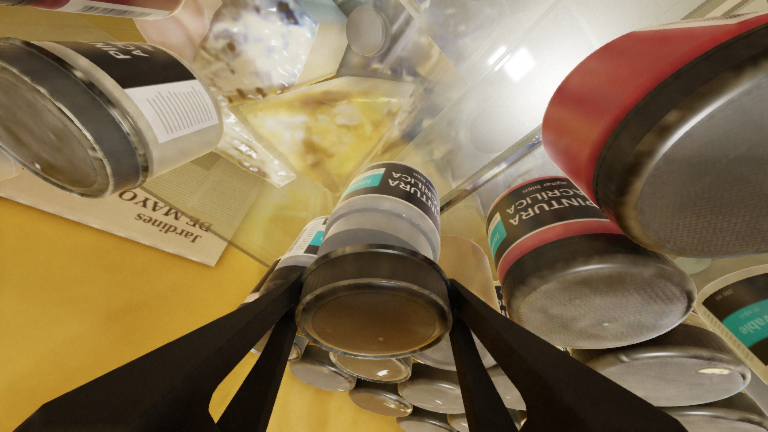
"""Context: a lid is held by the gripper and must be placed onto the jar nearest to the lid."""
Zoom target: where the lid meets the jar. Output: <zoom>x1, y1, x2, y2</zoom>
<zoom>270, 150, 510, 390</zoom>
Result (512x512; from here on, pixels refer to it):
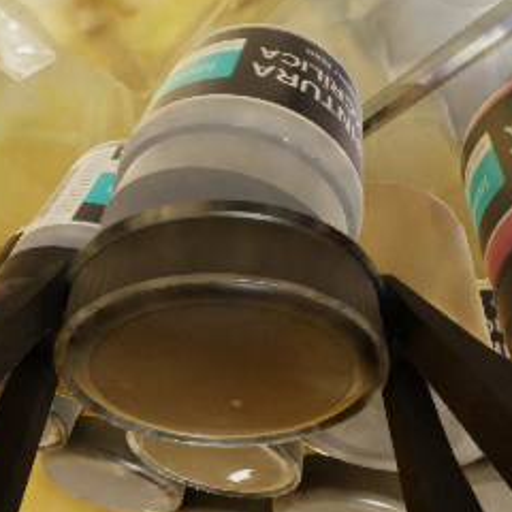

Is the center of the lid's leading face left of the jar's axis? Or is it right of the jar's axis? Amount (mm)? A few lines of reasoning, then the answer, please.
Leading end at (225, 312), jar at (218, 264)
Gap along the axis ≈ 11.7 mm
Pushed straight on, it lands at (235, 271)
Its miss has a component of 17.6 px right
Scale that way ≈ 4.09 px/mm
Offset = 17.6 / 4.09 = 4.3 mm
Answer: 4.3 mm right

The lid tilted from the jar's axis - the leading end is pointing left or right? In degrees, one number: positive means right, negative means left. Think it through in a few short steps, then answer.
Leading end at (225, 312)
10 mm back along its center line: (223, 354)
If it were straight, that would be at (214, 353)
The difference has a component of 8.5 px right
At about 4.77 px/mm, that's 8.5 / 4.77 = 1.8 mm
Its rear end leans asin(1.8 / 10) = 10° that way, so its leading end points left
Answer: -10

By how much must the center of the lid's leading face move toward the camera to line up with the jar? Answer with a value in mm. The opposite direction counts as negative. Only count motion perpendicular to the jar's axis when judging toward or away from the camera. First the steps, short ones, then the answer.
Leading end at (225, 312), jar at (218, 264)
Gap along the axis ≈ 11.7 mm
Pushed straight on, it lands at (235, 271)
Its miss has a component of 2.0 px away from the camera
Scale that way ≈ 2.6 px/mm
Offset = 2.0 / 2.6 = 0.8 mm
Answer: 0.8

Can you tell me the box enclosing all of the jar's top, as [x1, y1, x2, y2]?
[99, 167, 346, 338]

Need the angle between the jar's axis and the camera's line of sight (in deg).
52

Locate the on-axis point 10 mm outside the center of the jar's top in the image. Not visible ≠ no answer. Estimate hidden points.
(208, 298)

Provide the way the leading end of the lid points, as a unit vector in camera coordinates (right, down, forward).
[0.01, -0.61, 0.79]

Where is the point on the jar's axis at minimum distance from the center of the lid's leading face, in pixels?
(207, 305)

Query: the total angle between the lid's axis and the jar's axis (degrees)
10
